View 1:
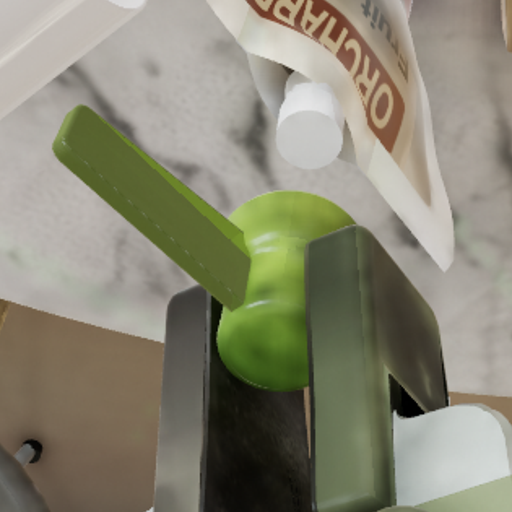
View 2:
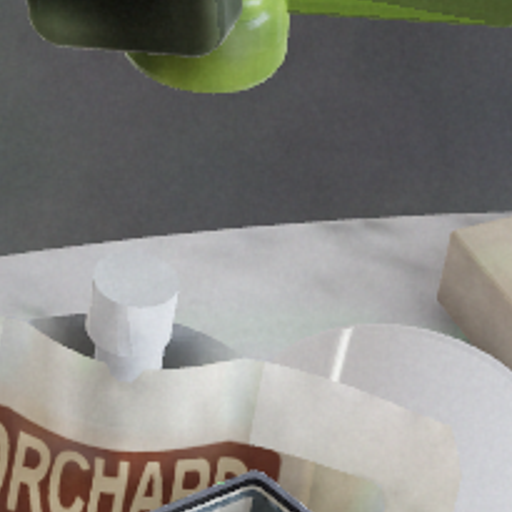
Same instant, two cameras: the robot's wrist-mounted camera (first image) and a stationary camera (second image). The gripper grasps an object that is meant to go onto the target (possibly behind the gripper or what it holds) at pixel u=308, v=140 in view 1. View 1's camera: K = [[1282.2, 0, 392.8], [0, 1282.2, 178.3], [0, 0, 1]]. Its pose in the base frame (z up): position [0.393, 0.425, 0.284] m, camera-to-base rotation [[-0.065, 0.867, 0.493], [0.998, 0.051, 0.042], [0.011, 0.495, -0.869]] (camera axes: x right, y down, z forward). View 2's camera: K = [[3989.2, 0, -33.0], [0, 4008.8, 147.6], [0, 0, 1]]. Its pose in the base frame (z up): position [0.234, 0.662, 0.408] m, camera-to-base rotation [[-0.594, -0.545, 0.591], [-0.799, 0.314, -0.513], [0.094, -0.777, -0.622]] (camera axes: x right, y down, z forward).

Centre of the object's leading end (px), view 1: (294, 241)
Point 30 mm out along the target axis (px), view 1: (297, 251)
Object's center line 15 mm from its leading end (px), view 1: (283, 319)
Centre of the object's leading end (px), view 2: (199, 59)
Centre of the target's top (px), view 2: (136, 279)
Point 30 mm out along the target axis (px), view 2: (169, 68)
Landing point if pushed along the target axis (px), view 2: (159, 297)
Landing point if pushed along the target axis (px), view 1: (307, 116)

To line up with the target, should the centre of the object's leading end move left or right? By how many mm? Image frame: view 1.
0.5 mm right

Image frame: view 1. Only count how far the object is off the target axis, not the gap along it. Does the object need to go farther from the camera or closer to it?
Farther from the camera, by 3.9 mm.

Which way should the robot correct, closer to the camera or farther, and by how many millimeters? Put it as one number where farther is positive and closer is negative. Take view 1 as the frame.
+3.9 mm

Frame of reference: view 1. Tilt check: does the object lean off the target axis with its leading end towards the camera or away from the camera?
Towards

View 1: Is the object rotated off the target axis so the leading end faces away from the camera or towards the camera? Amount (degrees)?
3° towards
